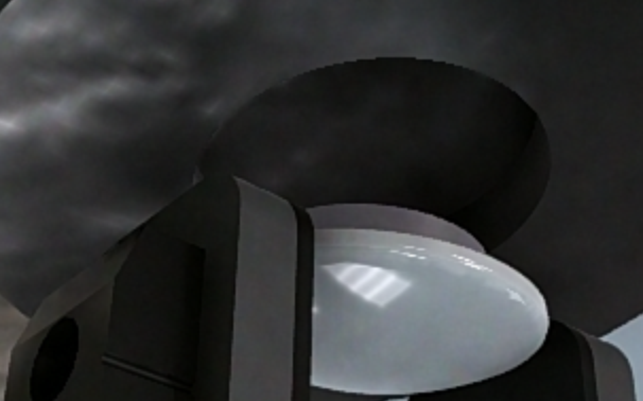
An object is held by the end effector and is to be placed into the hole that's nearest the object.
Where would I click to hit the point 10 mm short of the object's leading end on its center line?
x=363, y=367
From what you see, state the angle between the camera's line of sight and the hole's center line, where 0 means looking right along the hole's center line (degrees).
50
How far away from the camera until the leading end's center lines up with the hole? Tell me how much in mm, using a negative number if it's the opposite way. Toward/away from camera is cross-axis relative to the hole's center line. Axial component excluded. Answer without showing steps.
-3.5
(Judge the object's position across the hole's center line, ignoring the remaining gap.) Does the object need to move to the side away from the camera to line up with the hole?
No
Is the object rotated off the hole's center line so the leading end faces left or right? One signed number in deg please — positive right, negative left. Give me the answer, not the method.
+11
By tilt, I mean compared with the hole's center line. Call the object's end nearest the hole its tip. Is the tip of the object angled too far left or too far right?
Too far right
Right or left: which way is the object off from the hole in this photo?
It's off to the left.
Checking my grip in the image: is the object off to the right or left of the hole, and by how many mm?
Left, 0.8 mm
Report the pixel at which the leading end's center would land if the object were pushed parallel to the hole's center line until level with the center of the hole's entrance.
x=366, y=213
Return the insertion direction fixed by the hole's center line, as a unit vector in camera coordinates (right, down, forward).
[-0.08, -0.79, 0.61]
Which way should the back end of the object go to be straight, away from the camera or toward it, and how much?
Toward the camera, 11 degrees.
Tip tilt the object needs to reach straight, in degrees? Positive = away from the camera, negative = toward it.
+11°
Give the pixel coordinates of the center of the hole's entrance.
x=372, y=186
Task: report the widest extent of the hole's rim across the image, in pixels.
361
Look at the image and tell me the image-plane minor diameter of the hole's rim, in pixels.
229
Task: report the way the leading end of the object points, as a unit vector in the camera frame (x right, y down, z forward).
[0.10, -0.90, 0.43]
